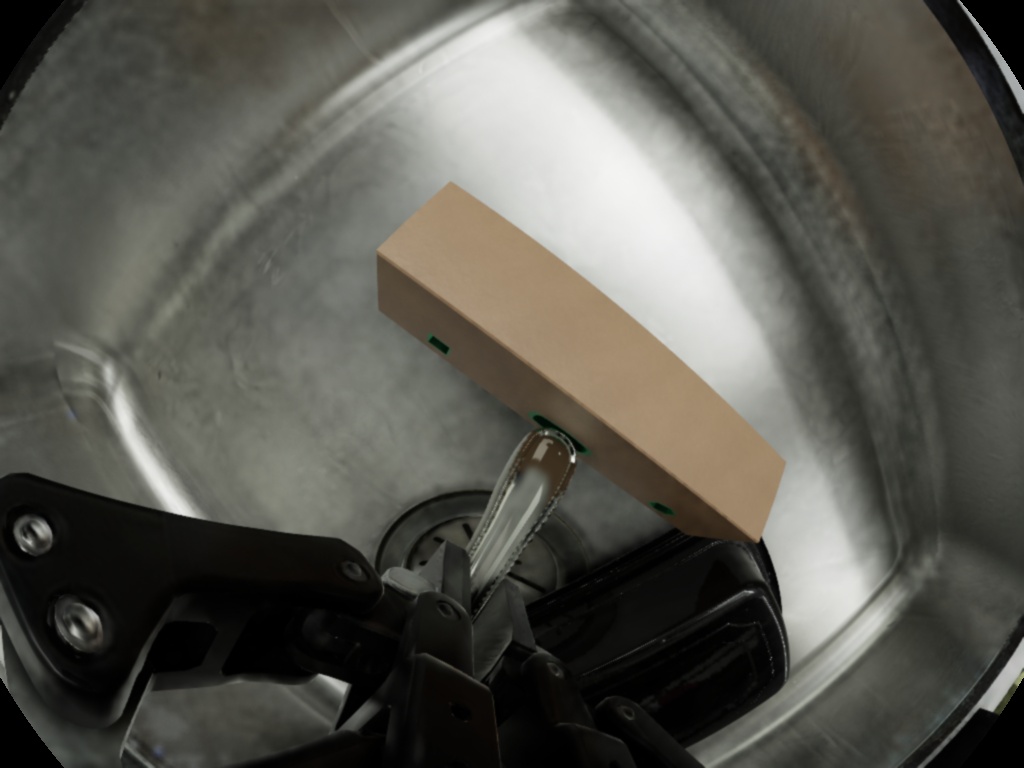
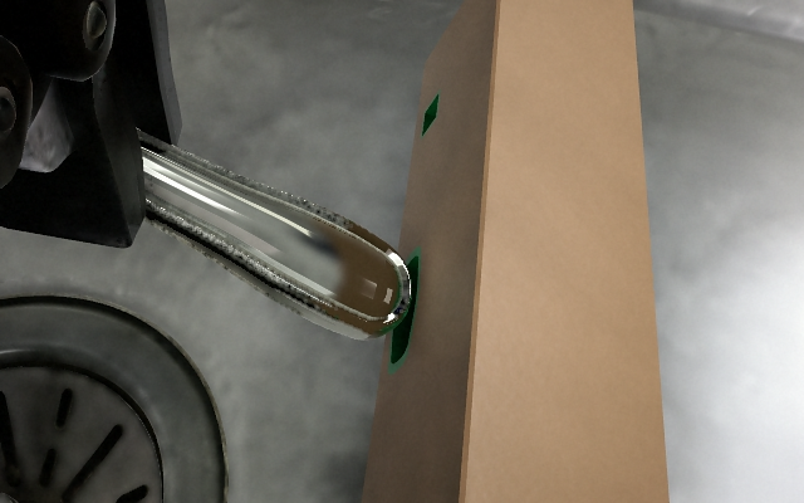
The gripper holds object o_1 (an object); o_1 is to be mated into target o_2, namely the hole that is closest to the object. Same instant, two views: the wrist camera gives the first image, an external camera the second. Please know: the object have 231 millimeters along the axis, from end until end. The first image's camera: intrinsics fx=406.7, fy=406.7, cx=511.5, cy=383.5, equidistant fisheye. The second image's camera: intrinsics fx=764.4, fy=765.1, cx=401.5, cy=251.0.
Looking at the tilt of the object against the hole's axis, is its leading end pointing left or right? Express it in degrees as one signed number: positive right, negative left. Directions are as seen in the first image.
-2
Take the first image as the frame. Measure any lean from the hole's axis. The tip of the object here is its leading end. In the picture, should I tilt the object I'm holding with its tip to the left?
No
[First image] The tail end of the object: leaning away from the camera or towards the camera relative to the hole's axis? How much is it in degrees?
13 deg towards
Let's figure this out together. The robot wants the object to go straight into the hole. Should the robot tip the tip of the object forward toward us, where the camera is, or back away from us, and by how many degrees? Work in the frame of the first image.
Forward toward us, 13 degrees.
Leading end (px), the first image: [560, 435]
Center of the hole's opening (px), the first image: [560, 434]
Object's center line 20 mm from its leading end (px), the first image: [532, 483]
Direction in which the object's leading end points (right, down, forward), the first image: [0.48, -0.68, 0.55]
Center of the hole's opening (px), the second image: [404, 308]
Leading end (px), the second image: [403, 306]
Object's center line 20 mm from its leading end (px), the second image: [314, 260]
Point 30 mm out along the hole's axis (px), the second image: [252, 260]
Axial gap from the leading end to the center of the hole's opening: 1 mm
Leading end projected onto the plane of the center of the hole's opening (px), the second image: [406, 307]
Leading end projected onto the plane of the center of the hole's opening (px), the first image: [561, 434]
